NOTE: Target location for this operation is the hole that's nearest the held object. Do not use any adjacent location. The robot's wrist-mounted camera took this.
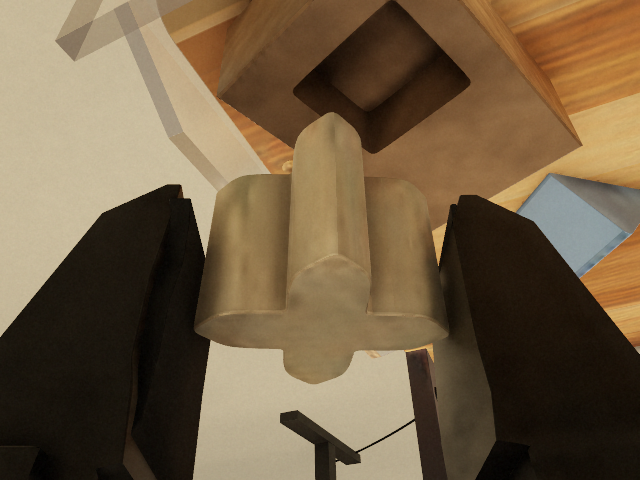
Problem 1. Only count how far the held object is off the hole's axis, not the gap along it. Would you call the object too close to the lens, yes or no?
Yes
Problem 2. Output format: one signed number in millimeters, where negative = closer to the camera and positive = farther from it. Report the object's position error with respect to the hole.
-1.8
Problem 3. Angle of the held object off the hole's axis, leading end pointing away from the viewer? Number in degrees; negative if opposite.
1
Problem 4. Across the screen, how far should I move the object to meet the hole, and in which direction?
12.3 mm to the right
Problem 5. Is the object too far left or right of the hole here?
left
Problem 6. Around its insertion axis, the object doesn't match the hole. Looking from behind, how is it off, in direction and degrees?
Clockwise by 4°
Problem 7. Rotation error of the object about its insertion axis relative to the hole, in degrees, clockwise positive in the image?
+4
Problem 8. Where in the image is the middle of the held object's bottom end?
[321, 196]
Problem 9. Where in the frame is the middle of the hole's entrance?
[381, 87]
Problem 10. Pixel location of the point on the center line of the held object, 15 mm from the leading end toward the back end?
[322, 273]
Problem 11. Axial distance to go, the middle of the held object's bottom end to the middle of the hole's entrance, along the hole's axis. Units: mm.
28.6 mm
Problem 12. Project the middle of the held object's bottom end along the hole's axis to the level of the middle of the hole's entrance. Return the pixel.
[317, 87]
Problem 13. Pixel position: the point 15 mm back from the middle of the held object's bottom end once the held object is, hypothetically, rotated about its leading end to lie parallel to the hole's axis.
[324, 274]
